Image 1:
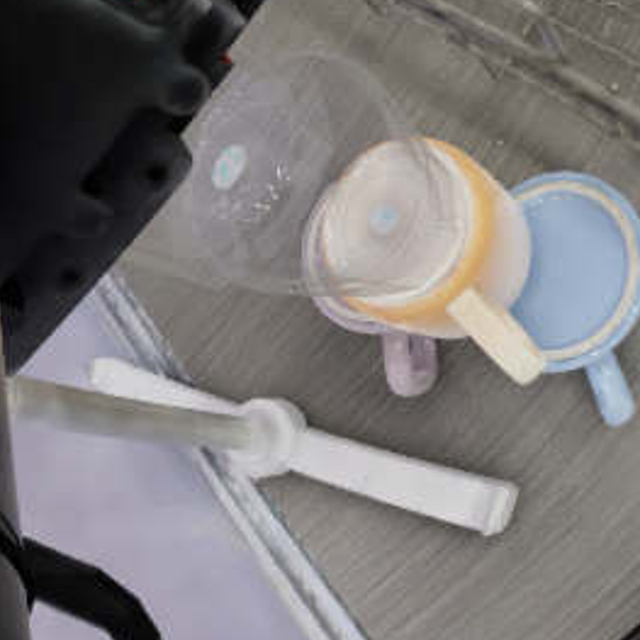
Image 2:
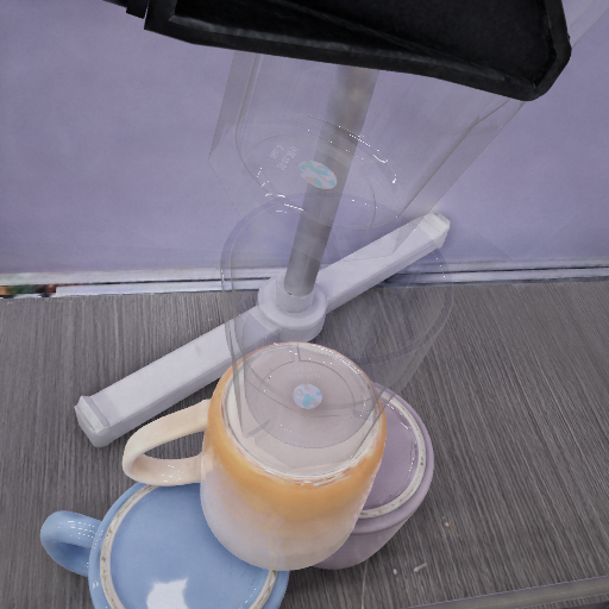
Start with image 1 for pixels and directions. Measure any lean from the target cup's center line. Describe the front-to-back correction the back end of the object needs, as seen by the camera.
Leaning toward the camera

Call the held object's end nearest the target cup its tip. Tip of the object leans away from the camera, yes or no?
No

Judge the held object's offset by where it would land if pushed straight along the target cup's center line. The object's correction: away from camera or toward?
Away from the camera.

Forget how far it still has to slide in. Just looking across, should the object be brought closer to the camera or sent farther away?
farther away

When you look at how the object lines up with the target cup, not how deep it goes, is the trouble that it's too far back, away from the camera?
No

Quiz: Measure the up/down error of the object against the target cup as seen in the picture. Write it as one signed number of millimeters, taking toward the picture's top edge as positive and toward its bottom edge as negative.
-8 mm

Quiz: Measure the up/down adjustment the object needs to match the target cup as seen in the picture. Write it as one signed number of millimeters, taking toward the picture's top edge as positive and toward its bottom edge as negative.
+8 mm

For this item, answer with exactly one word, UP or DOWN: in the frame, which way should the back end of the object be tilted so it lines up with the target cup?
DOWN
